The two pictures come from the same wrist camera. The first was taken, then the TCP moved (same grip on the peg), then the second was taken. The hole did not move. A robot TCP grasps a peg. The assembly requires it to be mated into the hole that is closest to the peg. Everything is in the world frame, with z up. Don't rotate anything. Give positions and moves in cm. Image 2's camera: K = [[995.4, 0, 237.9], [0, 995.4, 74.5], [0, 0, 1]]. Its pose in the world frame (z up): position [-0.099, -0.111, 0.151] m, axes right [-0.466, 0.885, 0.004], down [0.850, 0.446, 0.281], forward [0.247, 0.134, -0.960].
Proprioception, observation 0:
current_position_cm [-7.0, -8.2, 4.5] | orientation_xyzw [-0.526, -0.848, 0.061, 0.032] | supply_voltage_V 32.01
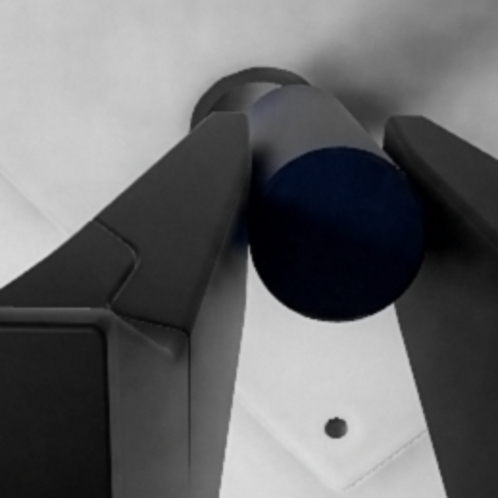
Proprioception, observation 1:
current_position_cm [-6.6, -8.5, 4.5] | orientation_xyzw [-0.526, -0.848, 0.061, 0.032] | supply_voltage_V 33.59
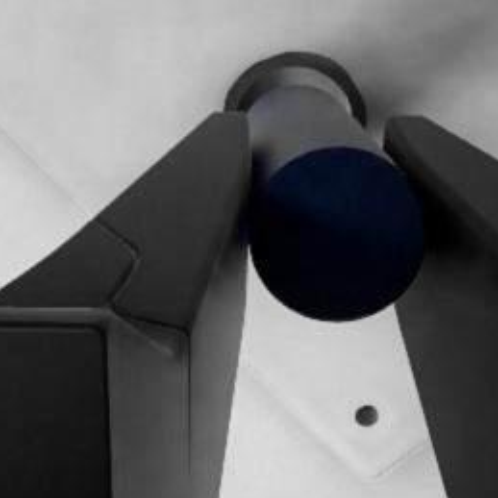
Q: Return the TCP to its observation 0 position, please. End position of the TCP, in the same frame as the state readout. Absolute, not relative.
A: [-7.0, -8.2, 4.5]
